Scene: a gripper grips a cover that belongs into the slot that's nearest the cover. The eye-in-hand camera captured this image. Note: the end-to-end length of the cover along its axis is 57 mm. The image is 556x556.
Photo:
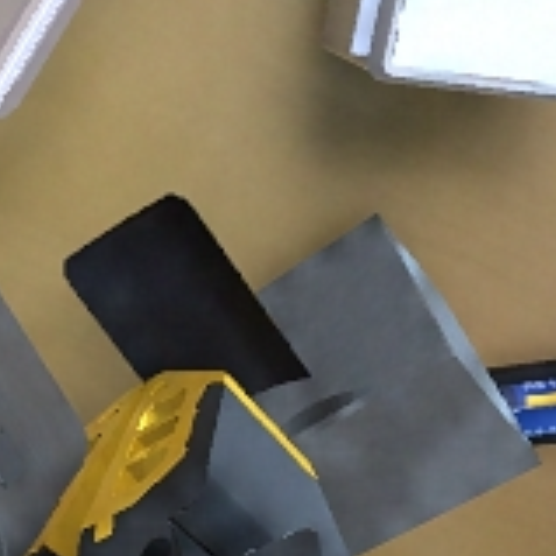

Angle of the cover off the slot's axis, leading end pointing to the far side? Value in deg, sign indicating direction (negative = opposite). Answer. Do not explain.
-5
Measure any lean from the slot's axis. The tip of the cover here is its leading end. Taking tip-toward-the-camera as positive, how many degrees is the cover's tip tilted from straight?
5 degrees
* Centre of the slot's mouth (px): (307, 417)
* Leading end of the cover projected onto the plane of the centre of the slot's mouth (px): (283, 440)
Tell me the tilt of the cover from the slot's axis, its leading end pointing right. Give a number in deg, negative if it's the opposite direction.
-6
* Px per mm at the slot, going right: 3.9
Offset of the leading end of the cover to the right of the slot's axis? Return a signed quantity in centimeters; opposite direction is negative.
-0.9
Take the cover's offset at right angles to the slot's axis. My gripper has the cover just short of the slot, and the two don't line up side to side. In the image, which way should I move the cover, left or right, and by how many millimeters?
Right, 9 mm
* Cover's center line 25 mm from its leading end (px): (192, 327)
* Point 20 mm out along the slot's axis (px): (261, 367)
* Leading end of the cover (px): (248, 403)
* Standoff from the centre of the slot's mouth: 1.5 cm
